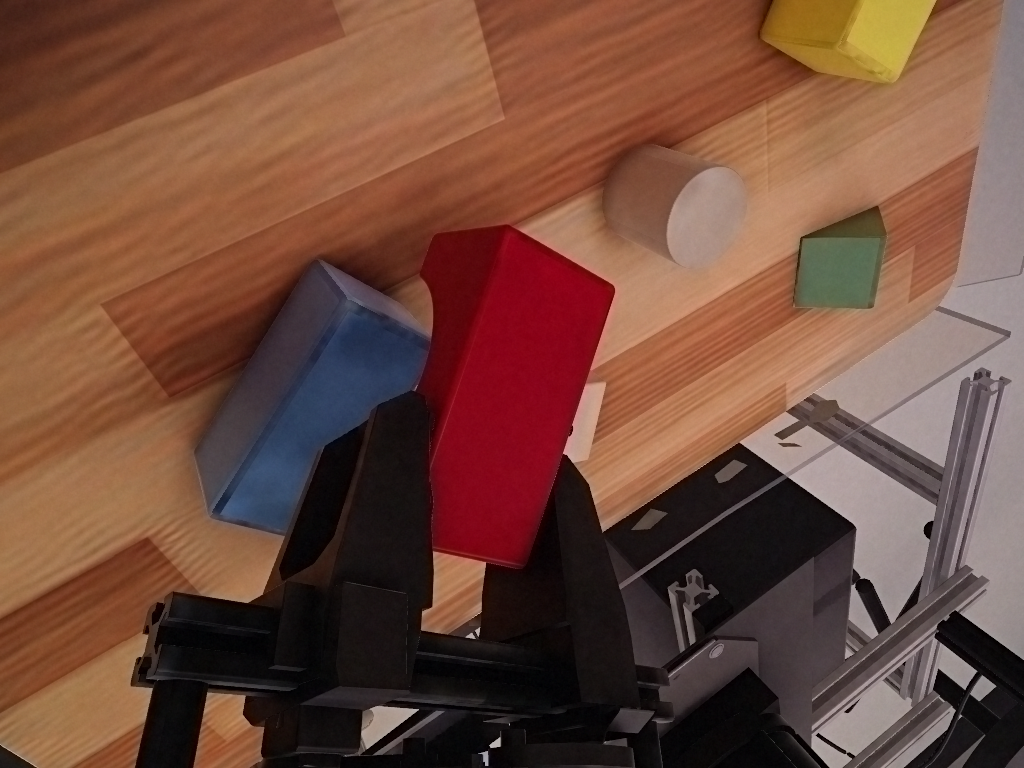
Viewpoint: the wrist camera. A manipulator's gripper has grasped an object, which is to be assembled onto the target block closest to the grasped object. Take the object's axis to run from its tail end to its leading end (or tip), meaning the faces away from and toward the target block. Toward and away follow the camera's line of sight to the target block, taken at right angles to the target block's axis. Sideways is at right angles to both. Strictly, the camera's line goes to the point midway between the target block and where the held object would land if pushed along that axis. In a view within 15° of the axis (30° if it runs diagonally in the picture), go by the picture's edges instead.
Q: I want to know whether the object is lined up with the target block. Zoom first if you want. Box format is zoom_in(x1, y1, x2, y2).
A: zoom_in(150, 70, 750, 670)
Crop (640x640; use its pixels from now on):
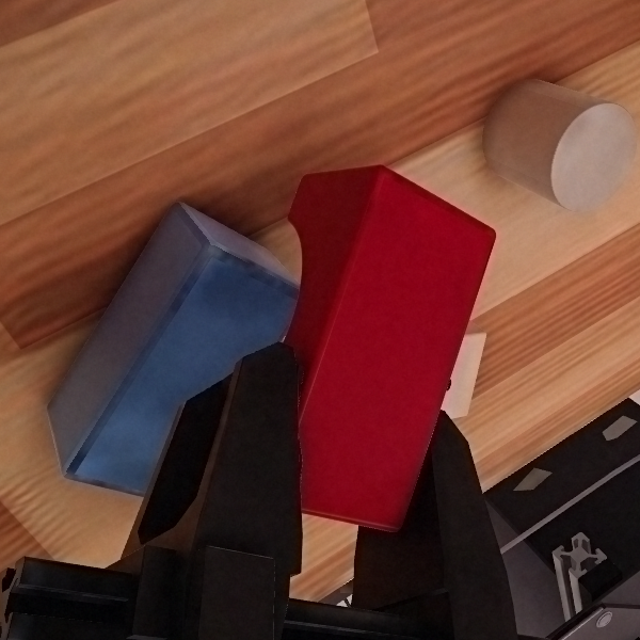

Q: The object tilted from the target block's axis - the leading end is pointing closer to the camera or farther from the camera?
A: farther

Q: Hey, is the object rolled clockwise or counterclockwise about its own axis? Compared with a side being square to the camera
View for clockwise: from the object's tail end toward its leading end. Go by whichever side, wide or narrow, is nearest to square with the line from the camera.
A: clockwise

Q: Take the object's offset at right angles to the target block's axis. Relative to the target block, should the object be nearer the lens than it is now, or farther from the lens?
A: Farther

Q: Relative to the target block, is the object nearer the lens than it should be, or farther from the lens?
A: Nearer

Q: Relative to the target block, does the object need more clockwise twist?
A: Yes.

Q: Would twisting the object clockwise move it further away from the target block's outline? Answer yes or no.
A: No
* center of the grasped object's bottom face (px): (310, 336)
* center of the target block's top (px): (191, 386)
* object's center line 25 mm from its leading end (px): (378, 352)
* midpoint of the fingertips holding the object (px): (336, 399)
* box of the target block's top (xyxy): [60, 244, 314, 508]
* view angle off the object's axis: 30°
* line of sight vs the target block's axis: 35°
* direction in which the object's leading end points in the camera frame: [-0.57, -0.11, 0.81]
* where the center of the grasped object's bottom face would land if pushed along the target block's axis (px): (287, 310)
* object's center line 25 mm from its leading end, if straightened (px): (366, 399)
